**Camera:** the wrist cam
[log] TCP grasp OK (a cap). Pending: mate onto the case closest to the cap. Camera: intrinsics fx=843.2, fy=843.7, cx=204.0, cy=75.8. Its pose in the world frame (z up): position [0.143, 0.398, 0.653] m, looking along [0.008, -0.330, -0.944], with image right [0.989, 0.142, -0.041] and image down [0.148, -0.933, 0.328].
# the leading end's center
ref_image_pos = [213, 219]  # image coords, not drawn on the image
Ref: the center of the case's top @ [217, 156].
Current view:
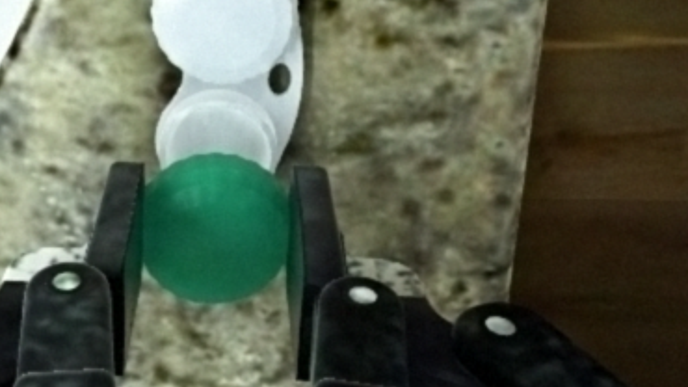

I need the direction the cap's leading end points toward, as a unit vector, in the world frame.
[-0.09, 0.10, -0.99]
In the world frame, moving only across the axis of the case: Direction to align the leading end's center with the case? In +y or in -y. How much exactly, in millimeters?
+y, 4 mm
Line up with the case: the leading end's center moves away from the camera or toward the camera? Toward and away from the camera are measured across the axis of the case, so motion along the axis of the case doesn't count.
toward
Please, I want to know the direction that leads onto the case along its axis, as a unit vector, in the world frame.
[0.00, 0.00, -1.00]
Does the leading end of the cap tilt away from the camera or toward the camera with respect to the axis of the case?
toward
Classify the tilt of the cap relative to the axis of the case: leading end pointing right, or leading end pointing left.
left
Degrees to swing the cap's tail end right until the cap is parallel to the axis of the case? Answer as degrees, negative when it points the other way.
-5
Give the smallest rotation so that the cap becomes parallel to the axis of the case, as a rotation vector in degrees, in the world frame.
[-6, -5, 0]
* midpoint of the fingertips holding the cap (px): [216, 207]
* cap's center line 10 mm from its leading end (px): [215, 249]
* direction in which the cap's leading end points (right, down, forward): [-0.03, -0.43, 0.90]
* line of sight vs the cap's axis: 35°
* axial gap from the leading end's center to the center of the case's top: 22 mm
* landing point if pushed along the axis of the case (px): [216, 172]
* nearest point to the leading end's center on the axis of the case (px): [215, 201]
